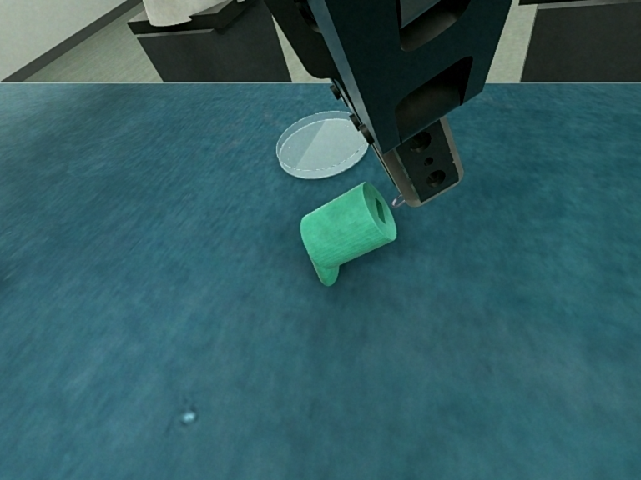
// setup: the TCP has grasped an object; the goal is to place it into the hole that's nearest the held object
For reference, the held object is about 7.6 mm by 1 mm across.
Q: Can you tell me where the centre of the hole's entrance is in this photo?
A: x=380, y=210
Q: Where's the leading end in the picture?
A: x=391, y=206
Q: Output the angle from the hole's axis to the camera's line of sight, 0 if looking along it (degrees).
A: 73
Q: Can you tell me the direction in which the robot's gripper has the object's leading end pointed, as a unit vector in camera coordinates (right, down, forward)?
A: [-0.72, 0.60, 0.35]
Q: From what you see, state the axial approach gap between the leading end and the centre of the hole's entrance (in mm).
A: 6.4
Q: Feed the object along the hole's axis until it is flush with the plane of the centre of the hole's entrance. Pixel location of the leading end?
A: x=378, y=213
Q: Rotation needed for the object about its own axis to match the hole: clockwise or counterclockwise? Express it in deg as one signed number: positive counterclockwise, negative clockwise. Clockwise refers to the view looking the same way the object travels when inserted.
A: 21
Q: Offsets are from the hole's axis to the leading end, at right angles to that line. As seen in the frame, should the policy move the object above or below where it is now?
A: Above
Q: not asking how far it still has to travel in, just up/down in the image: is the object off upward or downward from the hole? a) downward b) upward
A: a
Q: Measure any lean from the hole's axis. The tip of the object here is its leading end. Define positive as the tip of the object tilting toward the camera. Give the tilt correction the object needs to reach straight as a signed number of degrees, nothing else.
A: -7
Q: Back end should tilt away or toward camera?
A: toward
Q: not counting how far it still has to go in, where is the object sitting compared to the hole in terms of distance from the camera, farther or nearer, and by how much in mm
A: nearer, 4.6 mm
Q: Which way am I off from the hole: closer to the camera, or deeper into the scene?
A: Closer to the camera.
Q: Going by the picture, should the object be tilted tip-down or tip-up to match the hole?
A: tip-up
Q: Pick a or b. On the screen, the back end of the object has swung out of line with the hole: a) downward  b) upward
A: b
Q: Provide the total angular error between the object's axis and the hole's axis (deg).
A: 14
